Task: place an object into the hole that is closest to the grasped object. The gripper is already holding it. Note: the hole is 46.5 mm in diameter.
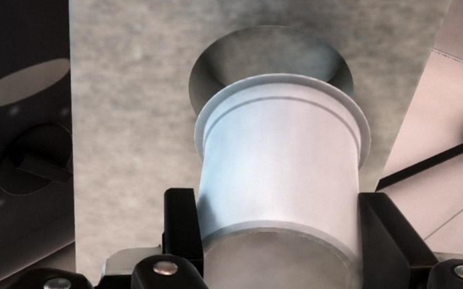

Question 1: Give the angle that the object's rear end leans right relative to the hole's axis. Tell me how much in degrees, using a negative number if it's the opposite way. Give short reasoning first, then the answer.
Leading end at [280, 139]
30 mm back along its center line: [276, 225]
If it were straight, that would be at [277, 225]
The difference has a component of 0.8 px left
At about 4.31 px/mm, that's 0.8 / 4.31 = 0.2 mm
Its rear end leans asin(0.2 / 30) = 0° that way
Final answer: 0

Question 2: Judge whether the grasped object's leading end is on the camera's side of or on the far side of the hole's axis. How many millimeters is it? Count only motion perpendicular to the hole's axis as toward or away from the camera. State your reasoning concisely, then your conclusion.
Leading end at [280, 139], hole at [269, 93]
Gap along the axis ≈ 19.4 mm
Pushed straight in, it lands at [282, 93]
Its miss has a component of 1.1 px towards the camera
Scale that way ≈ 2.73 px/mm
Offset = 1.1 / 2.73 = 0.4 mm
Final answer: Camera's side, 0.4 mm
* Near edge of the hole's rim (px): [272, 25]
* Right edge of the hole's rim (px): [353, 97]
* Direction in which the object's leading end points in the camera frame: [0.15, -0.68, 0.71]
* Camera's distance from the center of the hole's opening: 20.9 cm
